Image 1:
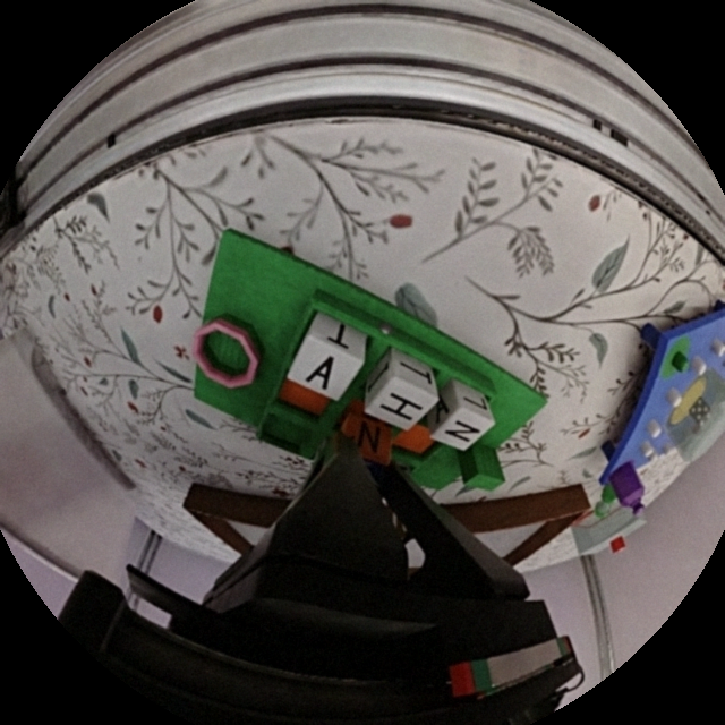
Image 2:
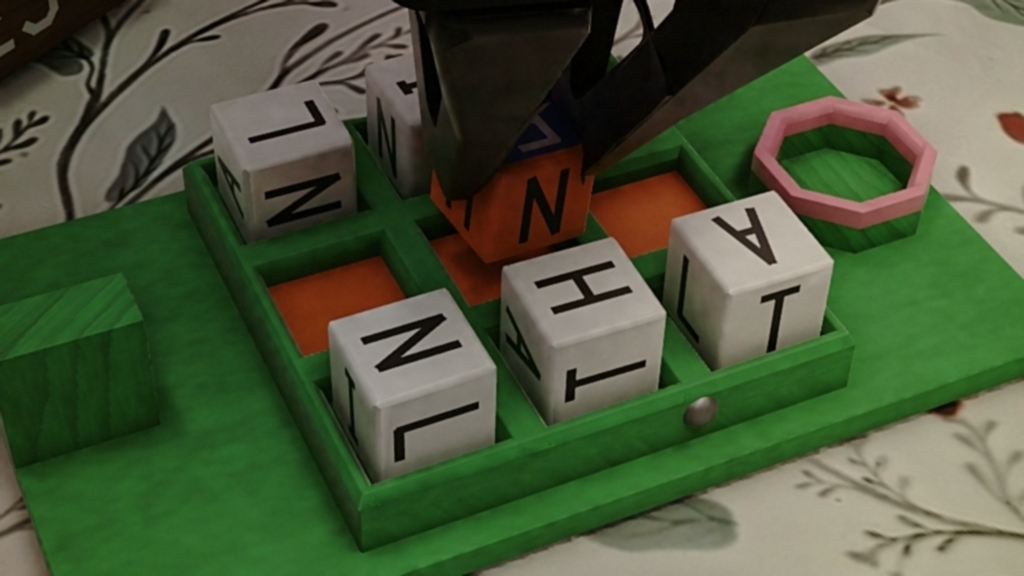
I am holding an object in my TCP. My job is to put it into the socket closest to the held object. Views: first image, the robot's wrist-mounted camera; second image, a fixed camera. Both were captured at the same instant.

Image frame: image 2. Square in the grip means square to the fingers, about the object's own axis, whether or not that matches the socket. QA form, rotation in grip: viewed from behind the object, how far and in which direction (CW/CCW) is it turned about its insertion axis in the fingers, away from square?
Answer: 13° CCW
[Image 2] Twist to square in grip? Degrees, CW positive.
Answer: +13°
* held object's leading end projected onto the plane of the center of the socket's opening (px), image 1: [364, 423]
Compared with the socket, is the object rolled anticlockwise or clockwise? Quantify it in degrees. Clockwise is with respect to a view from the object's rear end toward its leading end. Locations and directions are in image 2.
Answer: 6 deg anticlockwise
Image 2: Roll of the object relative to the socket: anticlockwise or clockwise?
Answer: anticlockwise
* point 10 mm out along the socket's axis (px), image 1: [362, 441]
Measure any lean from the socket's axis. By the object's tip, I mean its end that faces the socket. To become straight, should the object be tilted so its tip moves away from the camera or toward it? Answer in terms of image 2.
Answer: It should be tilted so its tip moves away from the camera.
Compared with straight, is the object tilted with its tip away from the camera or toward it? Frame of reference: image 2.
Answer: It's tilted with its tip toward the camera.
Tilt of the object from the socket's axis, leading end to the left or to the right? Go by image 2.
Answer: left
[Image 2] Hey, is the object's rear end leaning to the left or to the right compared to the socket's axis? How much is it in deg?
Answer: 5 deg right
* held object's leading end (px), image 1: [363, 433]
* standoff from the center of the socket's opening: 5.9 mm
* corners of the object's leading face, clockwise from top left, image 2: [426, 198], [526, 171], [587, 238], [485, 268]
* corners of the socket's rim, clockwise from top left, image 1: [352, 398], [399, 417], [374, 445], [330, 429]
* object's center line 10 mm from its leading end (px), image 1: [359, 450]
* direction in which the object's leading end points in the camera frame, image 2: [-0.11, 0.75, 0.65]
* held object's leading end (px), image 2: [506, 218]
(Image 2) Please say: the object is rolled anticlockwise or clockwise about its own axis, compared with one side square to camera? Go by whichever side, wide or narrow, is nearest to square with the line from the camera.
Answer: anticlockwise
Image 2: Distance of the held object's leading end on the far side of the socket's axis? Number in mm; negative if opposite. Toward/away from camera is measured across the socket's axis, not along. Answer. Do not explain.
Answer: -0.2
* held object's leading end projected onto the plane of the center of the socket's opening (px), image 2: [505, 244]
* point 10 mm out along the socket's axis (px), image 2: [504, 199]
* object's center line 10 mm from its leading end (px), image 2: [512, 171]
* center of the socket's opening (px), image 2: [503, 243]
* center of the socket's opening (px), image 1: [364, 424]
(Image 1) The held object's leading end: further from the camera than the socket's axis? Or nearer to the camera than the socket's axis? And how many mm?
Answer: 0.4 mm nearer
